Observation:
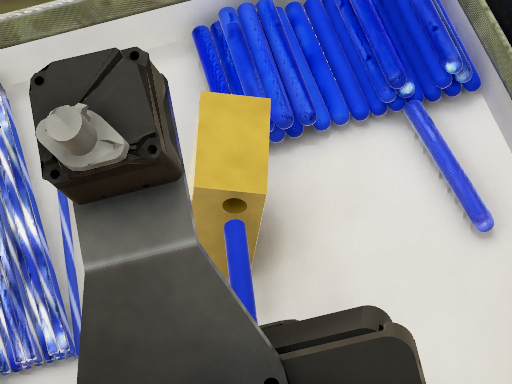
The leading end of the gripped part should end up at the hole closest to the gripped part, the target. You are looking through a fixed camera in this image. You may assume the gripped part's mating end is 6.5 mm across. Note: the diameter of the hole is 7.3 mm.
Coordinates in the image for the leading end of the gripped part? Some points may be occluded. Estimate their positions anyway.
(234, 225)

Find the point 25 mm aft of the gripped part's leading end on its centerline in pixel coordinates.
(242, 293)

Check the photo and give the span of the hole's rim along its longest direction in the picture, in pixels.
25 px

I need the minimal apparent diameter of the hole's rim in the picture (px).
15 px

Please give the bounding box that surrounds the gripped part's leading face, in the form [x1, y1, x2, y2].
[223, 218, 245, 232]

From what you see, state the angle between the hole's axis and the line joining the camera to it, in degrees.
52°

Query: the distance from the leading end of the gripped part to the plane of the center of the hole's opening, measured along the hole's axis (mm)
6 mm

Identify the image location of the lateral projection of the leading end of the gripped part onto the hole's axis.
(233, 222)

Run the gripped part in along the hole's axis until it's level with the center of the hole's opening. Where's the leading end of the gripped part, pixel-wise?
(235, 209)

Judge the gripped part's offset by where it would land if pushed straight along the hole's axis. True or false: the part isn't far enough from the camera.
False

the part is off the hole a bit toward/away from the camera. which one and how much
away, 2 mm

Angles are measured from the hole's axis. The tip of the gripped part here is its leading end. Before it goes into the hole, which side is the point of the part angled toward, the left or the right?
It's angled toward the left.

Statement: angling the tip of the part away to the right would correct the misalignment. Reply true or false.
true

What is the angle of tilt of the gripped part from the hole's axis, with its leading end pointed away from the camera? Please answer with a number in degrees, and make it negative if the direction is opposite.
+2
